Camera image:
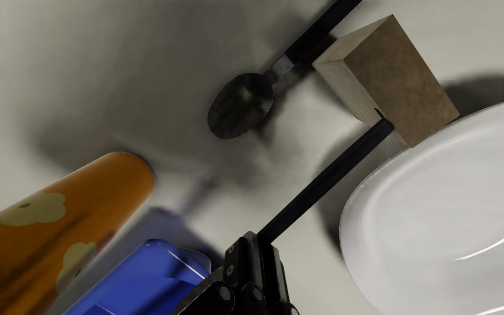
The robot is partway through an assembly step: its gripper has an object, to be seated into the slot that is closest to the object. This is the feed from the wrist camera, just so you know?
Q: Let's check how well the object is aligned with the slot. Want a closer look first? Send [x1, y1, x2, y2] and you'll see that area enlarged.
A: [330, 100, 440, 210]
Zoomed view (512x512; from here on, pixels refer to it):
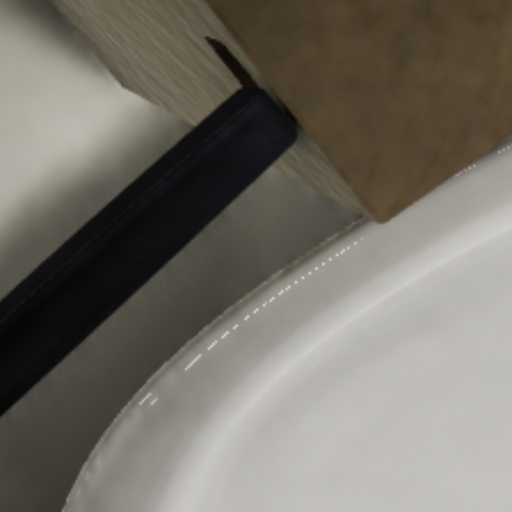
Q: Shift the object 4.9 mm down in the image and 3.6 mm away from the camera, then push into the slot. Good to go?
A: No. That move goes the wrong way. Tilt the object's rear end 6 deg up in the image, pivoting on its leading end. Roll it 15 deg counterclockwise, as seen from its rear end. Move the object 4.9 mm up in the image and 3.6 mm away from the camera. Then slide it straight in.
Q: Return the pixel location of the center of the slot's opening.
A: (242, 76)
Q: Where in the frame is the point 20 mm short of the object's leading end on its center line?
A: (135, 238)
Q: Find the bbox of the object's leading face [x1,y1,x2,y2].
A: [249, 79, 305, 132]
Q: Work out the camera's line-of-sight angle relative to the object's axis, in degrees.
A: 79
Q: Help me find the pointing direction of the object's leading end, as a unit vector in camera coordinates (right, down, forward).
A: [0.64, -0.71, -0.29]
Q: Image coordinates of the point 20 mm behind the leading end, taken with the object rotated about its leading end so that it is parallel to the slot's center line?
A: (122, 225)
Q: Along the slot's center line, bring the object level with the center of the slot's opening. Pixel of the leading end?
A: (281, 104)
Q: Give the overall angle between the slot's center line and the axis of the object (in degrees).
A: 6
